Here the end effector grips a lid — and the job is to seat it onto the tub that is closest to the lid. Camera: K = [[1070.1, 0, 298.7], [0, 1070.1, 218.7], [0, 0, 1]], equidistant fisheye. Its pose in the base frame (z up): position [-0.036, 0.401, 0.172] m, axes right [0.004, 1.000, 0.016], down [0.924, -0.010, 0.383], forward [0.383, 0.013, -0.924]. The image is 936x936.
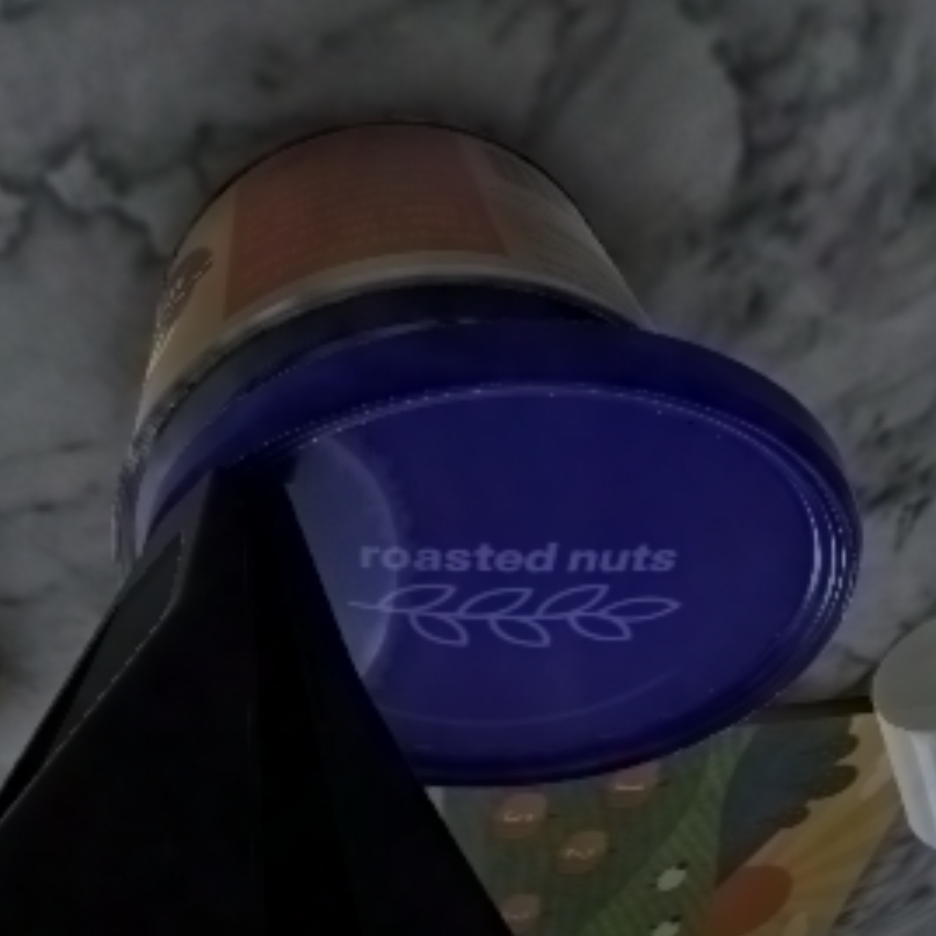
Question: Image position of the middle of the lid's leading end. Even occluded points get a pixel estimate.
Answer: (503, 588)
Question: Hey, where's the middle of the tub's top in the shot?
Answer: (427, 557)
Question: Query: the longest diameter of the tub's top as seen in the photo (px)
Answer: 621 px
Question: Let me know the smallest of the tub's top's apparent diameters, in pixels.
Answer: 470 px
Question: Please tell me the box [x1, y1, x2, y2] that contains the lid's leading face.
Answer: [147, 316, 851, 750]
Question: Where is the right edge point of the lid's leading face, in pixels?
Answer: (850, 535)
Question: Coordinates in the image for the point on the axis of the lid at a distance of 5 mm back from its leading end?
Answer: (505, 622)
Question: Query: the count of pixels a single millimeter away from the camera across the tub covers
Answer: 5.5
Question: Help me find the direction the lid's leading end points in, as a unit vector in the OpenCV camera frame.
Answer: [0.08, -0.56, 0.82]
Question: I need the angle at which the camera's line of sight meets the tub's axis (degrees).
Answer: 41°
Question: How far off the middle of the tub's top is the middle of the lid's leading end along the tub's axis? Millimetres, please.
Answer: 13.0 mm
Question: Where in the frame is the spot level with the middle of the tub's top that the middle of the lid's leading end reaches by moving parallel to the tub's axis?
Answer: (486, 523)
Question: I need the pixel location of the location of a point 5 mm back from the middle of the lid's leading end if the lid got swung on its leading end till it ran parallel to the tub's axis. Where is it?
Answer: (510, 616)
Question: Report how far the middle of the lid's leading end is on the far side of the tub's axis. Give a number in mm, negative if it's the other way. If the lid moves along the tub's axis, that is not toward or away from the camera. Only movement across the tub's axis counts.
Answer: -3.7
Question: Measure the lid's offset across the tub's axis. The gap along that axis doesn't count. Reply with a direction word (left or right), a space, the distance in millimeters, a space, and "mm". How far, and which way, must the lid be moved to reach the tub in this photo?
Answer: left 8.6 mm
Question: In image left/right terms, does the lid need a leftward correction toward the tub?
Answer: Yes
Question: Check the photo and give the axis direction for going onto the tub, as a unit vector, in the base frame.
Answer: [0.00, 0.00, -1.00]
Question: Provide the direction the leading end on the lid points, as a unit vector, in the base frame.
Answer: [-0.20, 0.10, -0.97]
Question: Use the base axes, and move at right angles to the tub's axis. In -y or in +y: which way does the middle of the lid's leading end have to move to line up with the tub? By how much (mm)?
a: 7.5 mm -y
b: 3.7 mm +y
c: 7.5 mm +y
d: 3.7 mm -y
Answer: a
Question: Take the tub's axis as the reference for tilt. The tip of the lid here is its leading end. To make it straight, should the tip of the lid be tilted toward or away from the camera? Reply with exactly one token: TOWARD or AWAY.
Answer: AWAY
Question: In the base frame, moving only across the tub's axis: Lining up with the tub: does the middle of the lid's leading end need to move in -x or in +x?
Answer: +x
